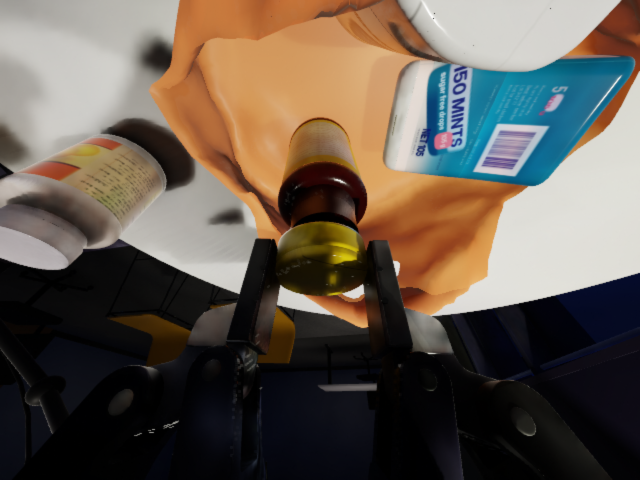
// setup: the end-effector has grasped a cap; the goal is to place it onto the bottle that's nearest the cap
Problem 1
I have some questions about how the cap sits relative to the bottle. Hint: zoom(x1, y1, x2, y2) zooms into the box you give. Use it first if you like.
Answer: zoom(240, 170, 390, 320)
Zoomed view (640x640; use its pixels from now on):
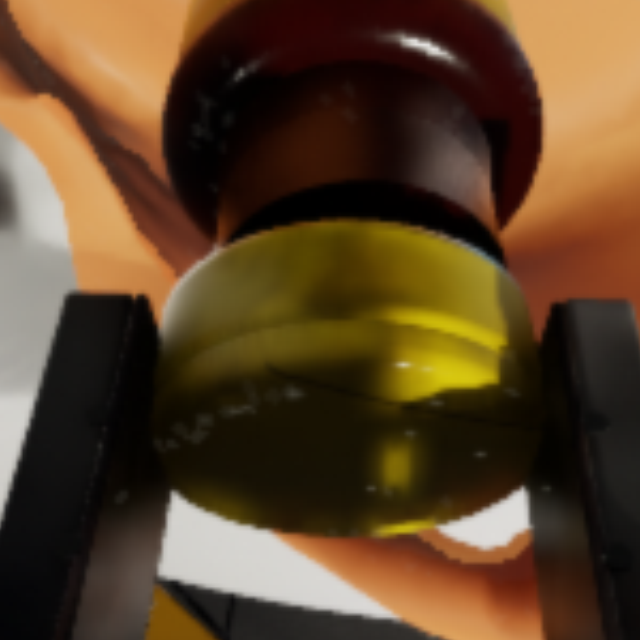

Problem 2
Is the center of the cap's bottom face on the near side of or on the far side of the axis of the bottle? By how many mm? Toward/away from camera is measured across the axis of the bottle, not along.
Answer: 2.6 mm to the far side

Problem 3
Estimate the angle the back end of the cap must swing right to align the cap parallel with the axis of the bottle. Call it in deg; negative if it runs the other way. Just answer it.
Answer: 1

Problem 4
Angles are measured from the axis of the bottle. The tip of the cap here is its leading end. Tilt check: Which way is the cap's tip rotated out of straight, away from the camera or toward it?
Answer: The tip is rotated 7° toward the camera.

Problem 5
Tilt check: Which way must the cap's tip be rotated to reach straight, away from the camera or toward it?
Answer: The tip must be rotated 7° away from the camera.

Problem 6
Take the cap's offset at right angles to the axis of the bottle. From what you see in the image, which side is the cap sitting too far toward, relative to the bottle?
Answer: The left

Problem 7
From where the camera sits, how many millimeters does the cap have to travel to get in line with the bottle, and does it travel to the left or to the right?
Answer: 1.7 mm, to the right
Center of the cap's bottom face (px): (345, 342)
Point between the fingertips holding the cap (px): (350, 346)
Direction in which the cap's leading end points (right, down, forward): [-0.01, -0.80, 0.60]
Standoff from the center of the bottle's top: 4.4 mm
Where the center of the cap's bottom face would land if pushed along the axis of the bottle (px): (345, 312)
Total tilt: 7 degrees
